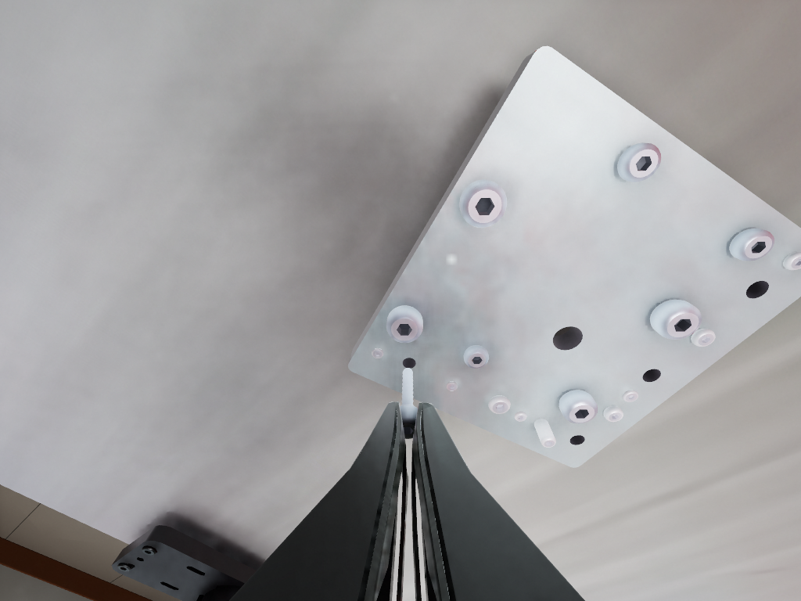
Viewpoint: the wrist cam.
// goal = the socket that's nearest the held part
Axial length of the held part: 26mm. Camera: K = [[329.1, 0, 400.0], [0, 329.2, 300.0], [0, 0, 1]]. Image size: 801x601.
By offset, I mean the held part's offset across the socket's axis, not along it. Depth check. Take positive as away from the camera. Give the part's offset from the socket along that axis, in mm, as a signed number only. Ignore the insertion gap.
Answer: -2.1
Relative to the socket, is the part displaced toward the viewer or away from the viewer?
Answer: Toward the viewer
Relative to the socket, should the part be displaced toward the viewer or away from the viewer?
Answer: Away from the viewer
